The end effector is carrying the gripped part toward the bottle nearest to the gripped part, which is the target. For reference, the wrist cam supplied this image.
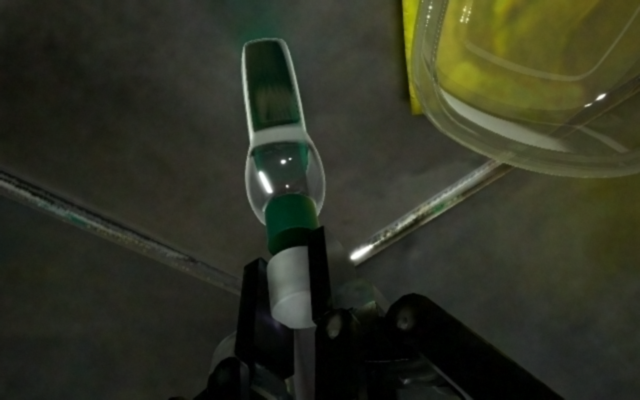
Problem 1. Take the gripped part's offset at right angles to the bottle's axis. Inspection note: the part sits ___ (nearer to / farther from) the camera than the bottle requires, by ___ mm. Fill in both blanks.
Farther from, 4 mm
